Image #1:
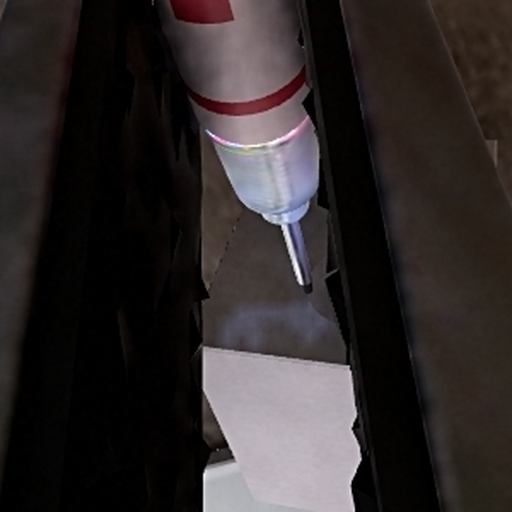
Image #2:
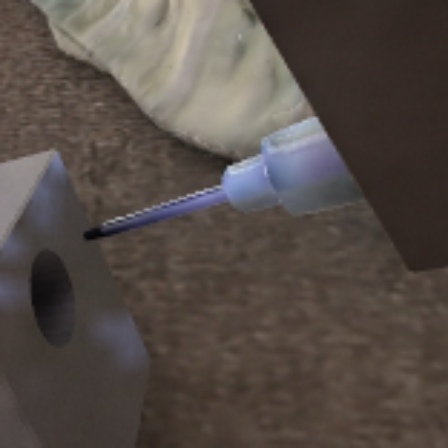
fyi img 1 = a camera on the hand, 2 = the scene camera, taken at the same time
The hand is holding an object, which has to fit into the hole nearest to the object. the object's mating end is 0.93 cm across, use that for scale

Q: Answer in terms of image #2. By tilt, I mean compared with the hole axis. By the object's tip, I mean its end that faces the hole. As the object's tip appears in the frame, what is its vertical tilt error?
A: Tip tilted down
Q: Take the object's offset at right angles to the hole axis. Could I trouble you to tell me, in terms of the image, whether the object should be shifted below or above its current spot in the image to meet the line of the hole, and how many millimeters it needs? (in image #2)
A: Below, 7 mm
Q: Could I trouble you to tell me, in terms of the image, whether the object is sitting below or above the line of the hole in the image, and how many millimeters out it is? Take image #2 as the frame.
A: Above, 7 mm
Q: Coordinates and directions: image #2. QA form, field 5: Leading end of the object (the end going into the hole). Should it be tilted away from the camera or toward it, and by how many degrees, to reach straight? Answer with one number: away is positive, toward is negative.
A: -8°
